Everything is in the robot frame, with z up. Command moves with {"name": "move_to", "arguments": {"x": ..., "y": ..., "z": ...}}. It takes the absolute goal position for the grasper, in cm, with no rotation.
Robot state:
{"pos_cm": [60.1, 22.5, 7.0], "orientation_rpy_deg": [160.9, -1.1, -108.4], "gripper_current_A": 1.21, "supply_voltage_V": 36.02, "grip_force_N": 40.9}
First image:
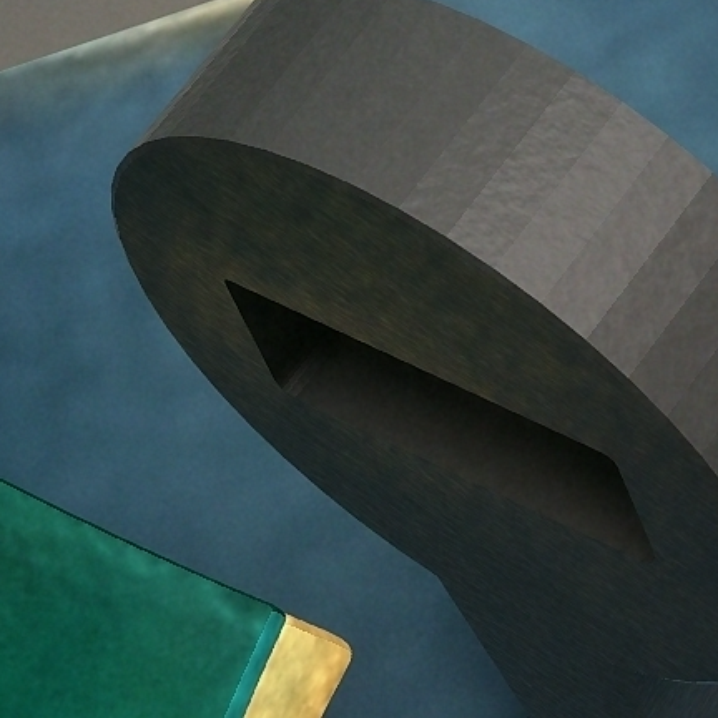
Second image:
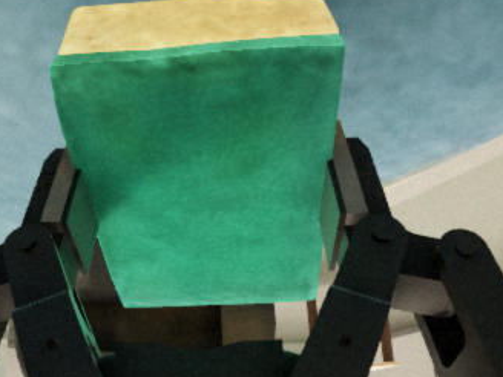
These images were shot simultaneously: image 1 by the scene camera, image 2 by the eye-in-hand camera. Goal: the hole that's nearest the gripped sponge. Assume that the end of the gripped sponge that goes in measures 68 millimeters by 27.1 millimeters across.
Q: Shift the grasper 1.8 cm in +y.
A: {"name": "move_to", "arguments": {"x": 60.1, "y": 24.3, "z": 7.0}}
